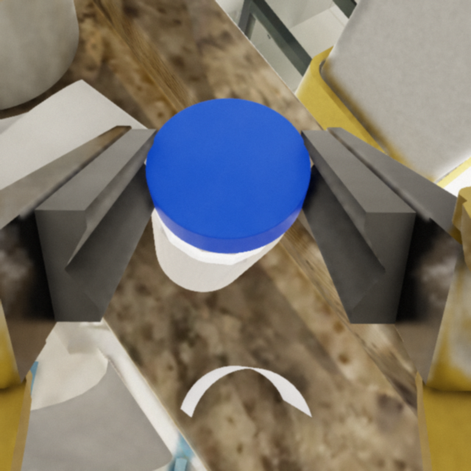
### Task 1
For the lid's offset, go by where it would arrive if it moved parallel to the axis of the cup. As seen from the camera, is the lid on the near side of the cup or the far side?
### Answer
far
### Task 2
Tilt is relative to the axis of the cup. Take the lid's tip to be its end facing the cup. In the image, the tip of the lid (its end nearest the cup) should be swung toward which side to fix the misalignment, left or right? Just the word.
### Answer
left
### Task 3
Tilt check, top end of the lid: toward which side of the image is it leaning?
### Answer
Left
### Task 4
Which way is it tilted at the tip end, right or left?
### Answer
right
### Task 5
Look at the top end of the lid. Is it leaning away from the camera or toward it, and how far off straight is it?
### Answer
Away from the camera, 2.2 degrees
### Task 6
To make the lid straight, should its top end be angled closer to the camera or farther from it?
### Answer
It should be angled closer to the camera.
